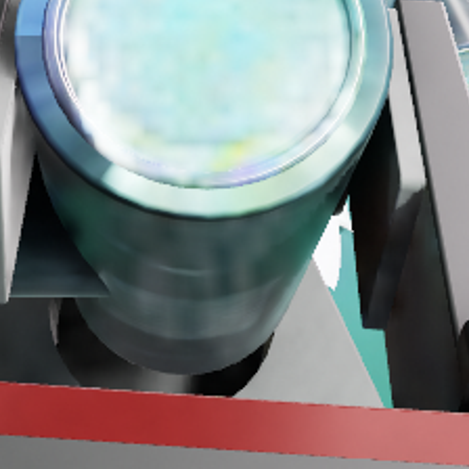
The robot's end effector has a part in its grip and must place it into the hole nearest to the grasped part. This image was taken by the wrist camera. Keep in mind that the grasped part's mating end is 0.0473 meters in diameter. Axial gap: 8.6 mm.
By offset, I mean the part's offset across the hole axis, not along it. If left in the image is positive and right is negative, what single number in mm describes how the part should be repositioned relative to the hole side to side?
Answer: +3.8 mm
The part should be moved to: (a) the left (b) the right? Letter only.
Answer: a
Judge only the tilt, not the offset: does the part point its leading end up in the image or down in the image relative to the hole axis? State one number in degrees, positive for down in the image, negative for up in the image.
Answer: -0.2
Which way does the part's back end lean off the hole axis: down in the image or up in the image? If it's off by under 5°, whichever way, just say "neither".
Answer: neither
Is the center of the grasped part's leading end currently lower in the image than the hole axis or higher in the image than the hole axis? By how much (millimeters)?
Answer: Higher, 7.0 mm
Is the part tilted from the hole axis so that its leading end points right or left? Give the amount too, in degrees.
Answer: Right, 0.7°
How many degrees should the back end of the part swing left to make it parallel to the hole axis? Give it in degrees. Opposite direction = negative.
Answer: -0.7
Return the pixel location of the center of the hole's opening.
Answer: (163, 305)
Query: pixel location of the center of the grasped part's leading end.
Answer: (182, 263)
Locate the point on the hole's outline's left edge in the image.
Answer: (49, 304)
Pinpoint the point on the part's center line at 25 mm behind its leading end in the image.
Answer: (186, 229)
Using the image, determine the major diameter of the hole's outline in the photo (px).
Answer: 228 px
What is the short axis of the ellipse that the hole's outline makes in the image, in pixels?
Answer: 221 px
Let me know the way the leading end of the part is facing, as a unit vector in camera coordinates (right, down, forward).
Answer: [-0.03, 0.33, 0.94]
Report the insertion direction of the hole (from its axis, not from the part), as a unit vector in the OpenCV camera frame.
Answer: [-0.04, 0.33, 0.94]
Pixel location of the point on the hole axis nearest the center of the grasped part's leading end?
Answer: (164, 295)
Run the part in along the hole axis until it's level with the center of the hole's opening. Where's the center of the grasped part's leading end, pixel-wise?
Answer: (181, 273)
